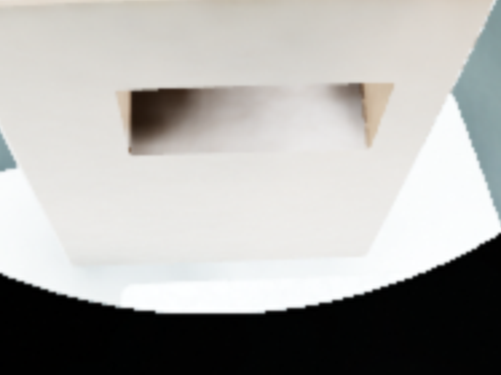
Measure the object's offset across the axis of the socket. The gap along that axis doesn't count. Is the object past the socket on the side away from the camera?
No
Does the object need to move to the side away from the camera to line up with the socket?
Yes
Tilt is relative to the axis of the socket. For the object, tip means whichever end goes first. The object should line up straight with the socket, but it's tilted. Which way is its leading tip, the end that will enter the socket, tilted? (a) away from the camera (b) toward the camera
a
